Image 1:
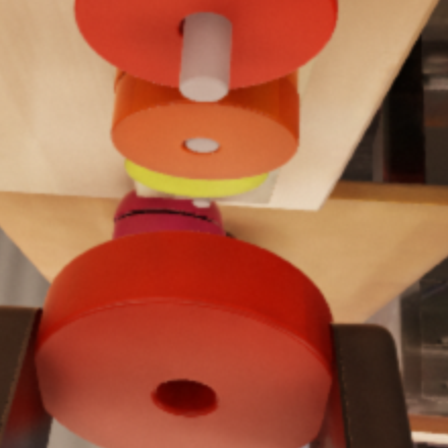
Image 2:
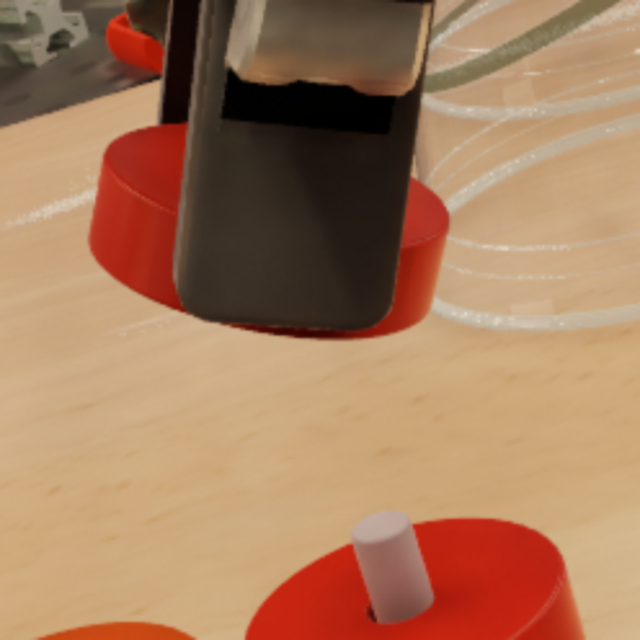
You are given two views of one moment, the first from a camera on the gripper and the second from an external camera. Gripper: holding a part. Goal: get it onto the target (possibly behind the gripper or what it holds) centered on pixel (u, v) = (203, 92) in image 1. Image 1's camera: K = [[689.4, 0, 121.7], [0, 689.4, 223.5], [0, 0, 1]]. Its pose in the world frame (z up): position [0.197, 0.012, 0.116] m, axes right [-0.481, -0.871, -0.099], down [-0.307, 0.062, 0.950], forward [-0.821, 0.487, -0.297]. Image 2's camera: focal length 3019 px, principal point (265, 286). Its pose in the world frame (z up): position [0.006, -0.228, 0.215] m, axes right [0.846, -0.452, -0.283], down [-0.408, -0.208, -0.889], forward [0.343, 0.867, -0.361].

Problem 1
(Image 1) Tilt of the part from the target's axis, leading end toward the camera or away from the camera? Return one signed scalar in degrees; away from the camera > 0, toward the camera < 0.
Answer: 27

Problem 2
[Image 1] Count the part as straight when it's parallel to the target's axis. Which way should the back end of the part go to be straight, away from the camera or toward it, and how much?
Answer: Away from the camera, 27 degrees.

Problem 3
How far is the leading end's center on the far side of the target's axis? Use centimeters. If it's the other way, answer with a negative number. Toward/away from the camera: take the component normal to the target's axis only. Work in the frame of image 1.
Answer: 0.40

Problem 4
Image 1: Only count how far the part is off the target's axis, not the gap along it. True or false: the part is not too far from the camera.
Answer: False
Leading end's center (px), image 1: (185, 328)
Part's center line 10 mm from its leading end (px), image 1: (179, 395)
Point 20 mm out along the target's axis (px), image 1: (193, 230)
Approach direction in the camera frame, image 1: [0.10, -0.95, 0.30]
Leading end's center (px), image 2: (260, 272)
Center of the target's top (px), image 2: (378, 524)
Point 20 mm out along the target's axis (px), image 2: (328, 363)
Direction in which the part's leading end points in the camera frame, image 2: [-0.19, 0.92, 0.34]
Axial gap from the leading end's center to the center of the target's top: 3.21 cm
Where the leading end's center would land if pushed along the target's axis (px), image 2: (343, 534)
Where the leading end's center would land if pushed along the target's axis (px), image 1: (201, 105)

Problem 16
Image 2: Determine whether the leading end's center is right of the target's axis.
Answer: No
